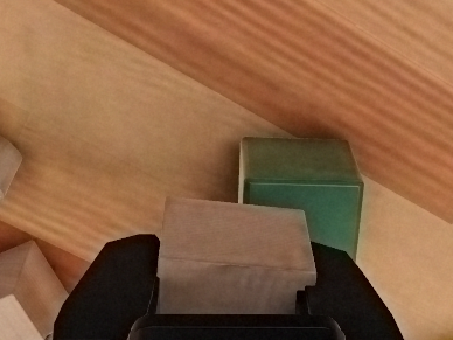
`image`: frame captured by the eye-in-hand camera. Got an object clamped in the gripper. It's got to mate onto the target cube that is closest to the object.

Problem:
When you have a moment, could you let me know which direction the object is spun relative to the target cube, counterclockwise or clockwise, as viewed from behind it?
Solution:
Clockwise

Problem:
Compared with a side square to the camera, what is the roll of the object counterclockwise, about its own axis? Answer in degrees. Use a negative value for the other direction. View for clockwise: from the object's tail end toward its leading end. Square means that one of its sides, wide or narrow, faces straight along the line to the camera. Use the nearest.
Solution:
-8

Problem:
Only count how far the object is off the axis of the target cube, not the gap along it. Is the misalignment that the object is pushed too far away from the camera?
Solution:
No

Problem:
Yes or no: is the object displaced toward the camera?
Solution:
Yes

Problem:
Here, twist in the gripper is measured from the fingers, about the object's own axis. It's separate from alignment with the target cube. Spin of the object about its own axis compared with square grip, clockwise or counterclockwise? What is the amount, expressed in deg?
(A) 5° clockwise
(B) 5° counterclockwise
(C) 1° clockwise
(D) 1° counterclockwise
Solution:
A

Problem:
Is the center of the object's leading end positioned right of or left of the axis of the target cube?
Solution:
Left

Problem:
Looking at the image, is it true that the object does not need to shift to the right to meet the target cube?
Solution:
No
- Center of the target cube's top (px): (300, 235)
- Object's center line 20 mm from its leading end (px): (229, 306)
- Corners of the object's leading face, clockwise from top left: (165, 194), (304, 208), (285, 322), (156, 312)
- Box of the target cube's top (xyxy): [239, 178, 365, 289]
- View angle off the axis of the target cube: 27°
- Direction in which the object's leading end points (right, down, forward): [-0.08, -0.48, 0.87]
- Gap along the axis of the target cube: 17.9 mm
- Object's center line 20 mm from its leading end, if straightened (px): (229, 308)
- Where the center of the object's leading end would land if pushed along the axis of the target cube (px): (227, 225)
